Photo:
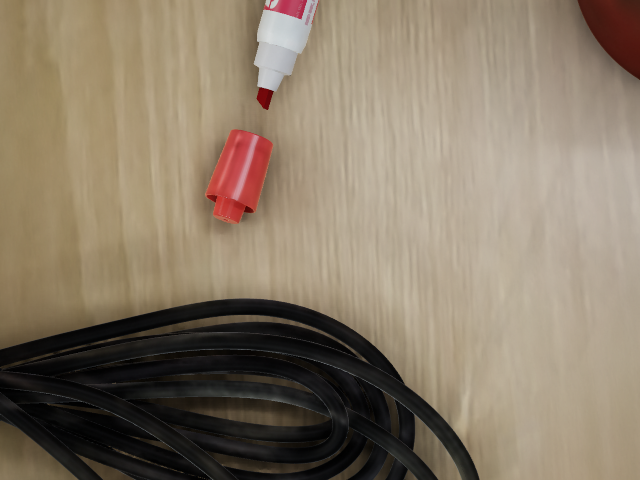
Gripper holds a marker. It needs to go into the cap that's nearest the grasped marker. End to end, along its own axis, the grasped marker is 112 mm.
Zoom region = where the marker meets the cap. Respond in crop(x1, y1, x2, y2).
crop(150, 30, 330, 210)
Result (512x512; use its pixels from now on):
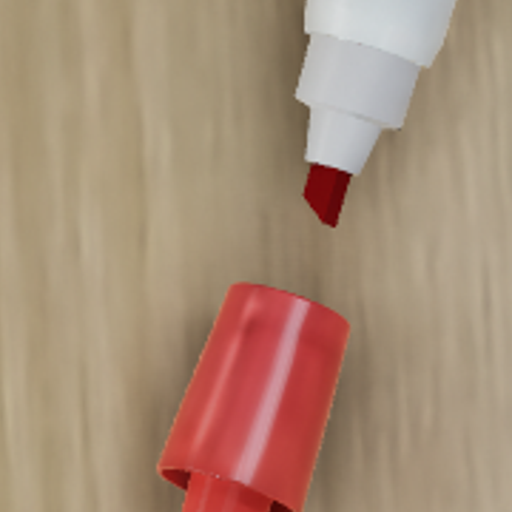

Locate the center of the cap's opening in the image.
(290, 305)

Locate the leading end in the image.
(321, 223)

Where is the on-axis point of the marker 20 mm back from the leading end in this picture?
(370, 56)

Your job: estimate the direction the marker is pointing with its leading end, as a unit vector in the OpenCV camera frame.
[-0.28, 0.96, 0.04]

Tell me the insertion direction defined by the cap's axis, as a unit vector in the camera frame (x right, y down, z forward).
[-0.30, 0.94, -0.13]

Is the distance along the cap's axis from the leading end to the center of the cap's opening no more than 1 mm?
no

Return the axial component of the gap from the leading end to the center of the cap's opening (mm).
9 mm

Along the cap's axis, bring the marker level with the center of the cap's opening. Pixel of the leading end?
(297, 294)

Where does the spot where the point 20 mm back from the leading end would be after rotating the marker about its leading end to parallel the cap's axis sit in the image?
(374, 62)

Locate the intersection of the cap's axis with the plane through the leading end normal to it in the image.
(314, 235)

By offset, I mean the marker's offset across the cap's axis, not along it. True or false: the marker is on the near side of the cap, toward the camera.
True

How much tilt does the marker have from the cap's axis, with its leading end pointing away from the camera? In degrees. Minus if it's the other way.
10

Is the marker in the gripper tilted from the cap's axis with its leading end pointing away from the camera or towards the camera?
away

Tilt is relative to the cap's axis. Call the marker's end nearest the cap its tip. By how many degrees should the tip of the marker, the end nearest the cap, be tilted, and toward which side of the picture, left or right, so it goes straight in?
2° to the left

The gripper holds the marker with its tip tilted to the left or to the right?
The tip is tilted to the right.
